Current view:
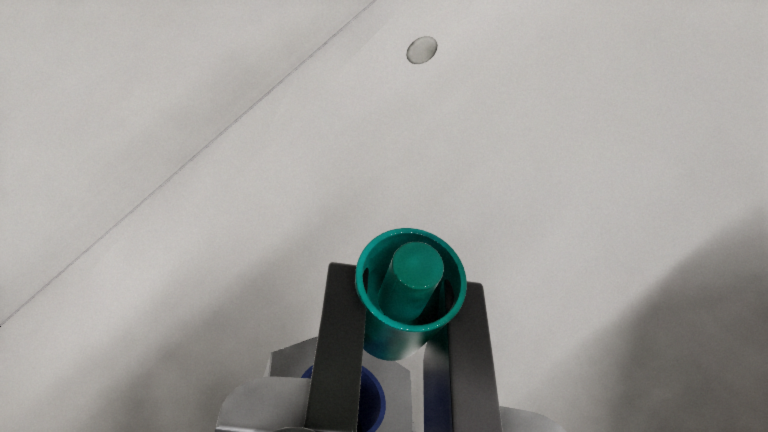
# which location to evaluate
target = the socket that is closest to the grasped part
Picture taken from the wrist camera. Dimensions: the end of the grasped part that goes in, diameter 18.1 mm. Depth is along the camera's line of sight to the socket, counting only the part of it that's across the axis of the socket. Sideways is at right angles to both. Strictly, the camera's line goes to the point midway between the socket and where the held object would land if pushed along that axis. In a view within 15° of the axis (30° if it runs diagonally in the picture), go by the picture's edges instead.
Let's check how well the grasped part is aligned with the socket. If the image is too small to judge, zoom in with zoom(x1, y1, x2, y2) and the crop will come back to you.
zoom(200, 52, 580, 432)
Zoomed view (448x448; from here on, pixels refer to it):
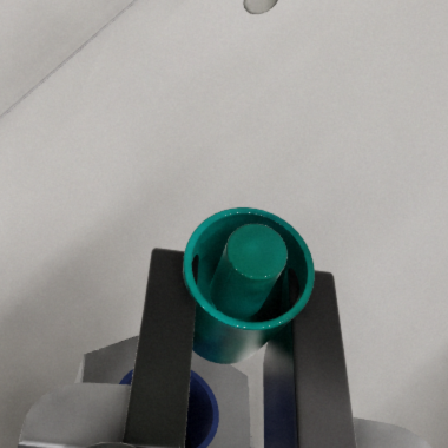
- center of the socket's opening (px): (166, 409)
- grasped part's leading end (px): (223, 320)
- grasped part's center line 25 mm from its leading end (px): (253, 259)
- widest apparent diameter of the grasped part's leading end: 92 px
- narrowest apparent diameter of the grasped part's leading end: 85 px
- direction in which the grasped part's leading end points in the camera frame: [-0.16, 0.48, 0.86]
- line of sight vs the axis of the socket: 30°

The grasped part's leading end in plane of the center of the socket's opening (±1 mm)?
no
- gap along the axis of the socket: 32.8 mm
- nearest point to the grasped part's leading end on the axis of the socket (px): (212, 317)
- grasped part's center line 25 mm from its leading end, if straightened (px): (271, 227)
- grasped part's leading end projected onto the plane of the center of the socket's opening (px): (176, 411)

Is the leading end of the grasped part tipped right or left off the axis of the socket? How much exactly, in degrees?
right, 1°

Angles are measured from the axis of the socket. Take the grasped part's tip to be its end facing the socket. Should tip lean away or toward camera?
toward

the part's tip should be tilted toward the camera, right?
yes
